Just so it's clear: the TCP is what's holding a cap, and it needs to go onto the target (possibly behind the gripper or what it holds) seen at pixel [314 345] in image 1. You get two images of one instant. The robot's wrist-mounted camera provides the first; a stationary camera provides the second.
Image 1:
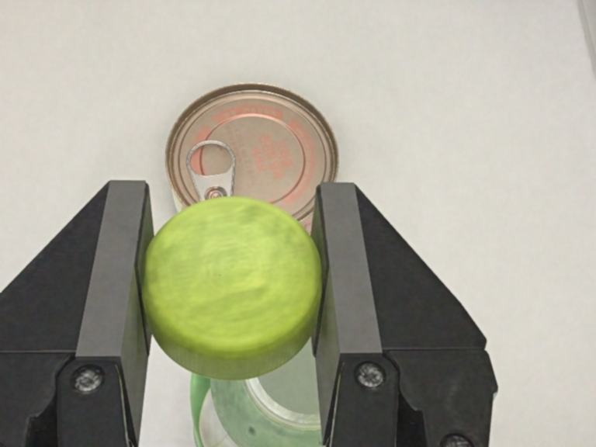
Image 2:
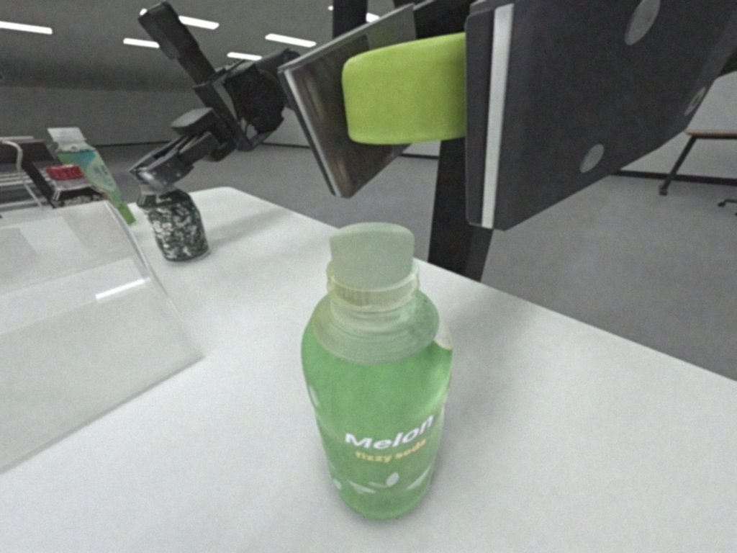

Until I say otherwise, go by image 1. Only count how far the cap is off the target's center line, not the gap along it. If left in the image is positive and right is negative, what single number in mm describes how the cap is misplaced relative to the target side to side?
+16.9 mm

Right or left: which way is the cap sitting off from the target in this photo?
left

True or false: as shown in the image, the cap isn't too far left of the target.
False

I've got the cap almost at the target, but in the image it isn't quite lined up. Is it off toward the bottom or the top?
top

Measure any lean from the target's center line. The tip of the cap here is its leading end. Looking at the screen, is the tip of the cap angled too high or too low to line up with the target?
Too low

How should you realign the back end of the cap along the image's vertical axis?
Tilt it down

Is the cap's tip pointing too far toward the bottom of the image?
Yes
